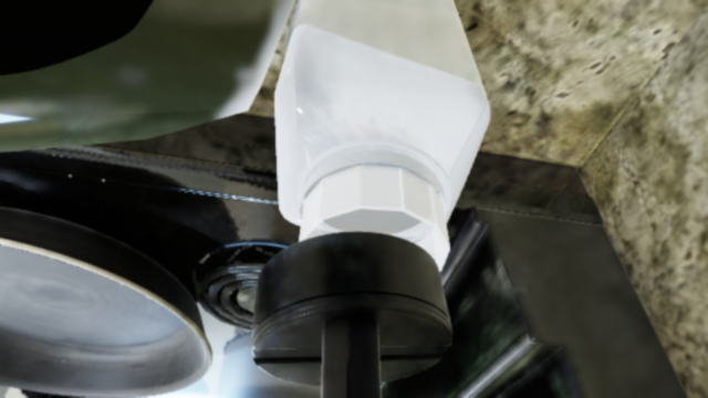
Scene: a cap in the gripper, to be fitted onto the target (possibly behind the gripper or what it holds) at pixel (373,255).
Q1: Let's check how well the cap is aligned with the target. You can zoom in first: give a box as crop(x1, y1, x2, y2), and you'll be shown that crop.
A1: crop(200, 38, 560, 398)
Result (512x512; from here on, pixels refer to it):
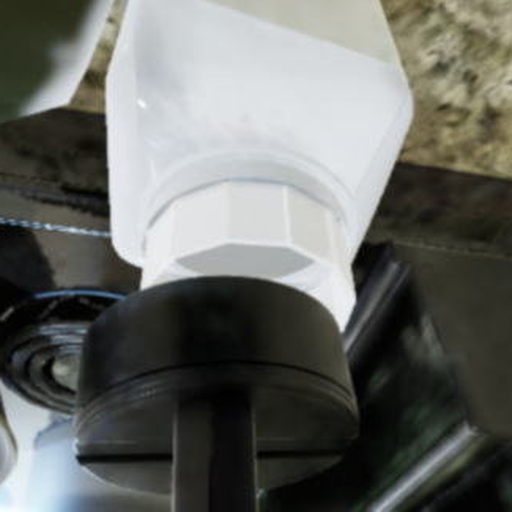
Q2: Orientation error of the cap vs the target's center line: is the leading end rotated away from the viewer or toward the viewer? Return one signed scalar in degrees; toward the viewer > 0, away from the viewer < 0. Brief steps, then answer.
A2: If it were straight, the cap would be seen about 59° from end-on
It's seen about 60° from end-on
Its back end leans 60 - 59 = 1° away from the viewer, so its leading end points toward the viewer
Final answer: 1
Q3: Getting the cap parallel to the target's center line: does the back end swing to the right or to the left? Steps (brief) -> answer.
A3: Leading end at (211, 351)
10 mm back along its center line: (214, 394)
If it were straight, that would be at (210, 393)
The difference has a component of 4.2 px to the right
At about 4.9 px/mm, that's 4.2 / 4.9 = 0.9 mm
Its back end leans asin(0.9 / 10) = 5° that way, so its leading end points to the left
Final answer: Left
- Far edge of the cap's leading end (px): (213, 407)
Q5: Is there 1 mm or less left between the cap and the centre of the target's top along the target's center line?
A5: No
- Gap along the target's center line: 11.0 mm
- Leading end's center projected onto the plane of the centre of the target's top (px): (213, 309)
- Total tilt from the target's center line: 5 degrees
